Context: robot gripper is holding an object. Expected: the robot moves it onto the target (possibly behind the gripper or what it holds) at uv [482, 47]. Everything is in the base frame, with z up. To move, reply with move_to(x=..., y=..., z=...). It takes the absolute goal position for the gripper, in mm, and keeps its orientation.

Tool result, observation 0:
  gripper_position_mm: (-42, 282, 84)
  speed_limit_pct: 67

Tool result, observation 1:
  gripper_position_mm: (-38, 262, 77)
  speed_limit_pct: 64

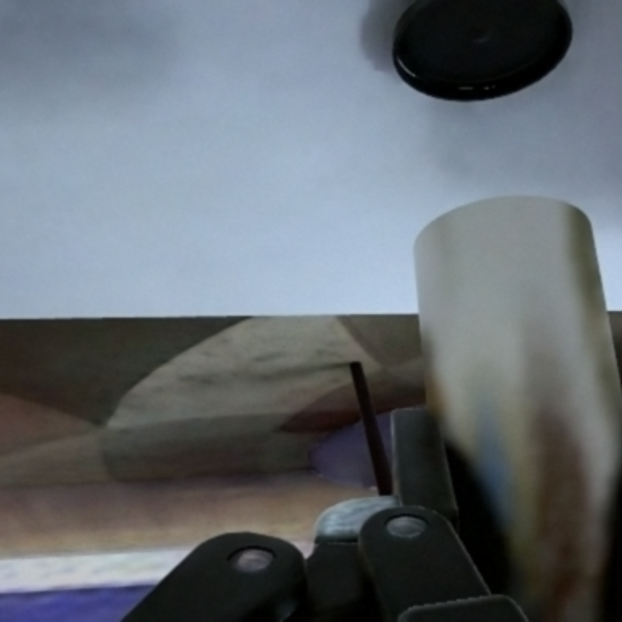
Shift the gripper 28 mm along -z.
move_to(x=-38, y=262, z=49)
